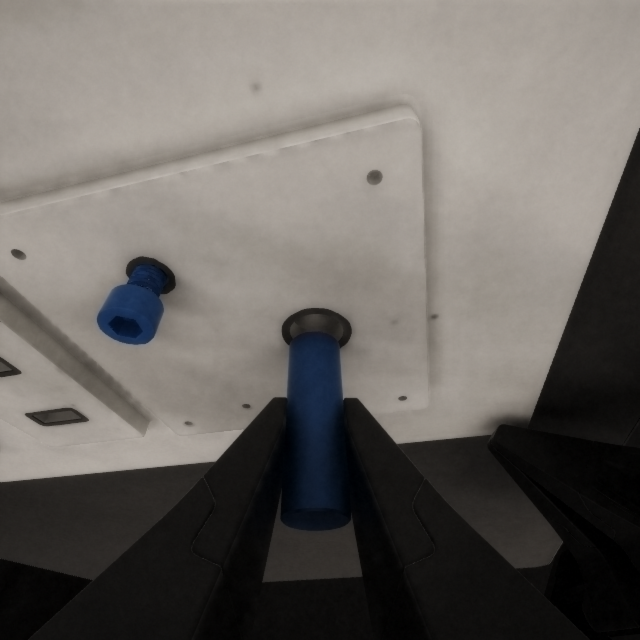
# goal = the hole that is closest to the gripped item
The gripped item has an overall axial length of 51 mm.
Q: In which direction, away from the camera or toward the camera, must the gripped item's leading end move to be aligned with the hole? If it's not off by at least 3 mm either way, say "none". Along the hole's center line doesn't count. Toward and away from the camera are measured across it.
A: toward
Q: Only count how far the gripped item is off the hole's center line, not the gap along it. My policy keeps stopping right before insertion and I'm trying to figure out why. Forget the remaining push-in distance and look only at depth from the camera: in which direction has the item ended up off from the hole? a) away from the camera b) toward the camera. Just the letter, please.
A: a
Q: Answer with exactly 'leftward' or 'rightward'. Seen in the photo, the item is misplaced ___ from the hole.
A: leftward
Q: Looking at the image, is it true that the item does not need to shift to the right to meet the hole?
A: No
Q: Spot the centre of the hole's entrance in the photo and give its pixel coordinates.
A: (316, 332)
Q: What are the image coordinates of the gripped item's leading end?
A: (314, 347)
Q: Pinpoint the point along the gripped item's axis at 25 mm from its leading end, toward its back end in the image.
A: (314, 417)
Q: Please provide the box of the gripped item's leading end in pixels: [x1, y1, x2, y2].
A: [289, 330, 339, 362]
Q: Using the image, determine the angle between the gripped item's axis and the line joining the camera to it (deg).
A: 50
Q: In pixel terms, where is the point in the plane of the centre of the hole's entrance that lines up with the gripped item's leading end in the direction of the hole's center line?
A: (314, 343)
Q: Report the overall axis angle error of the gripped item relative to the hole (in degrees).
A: 1
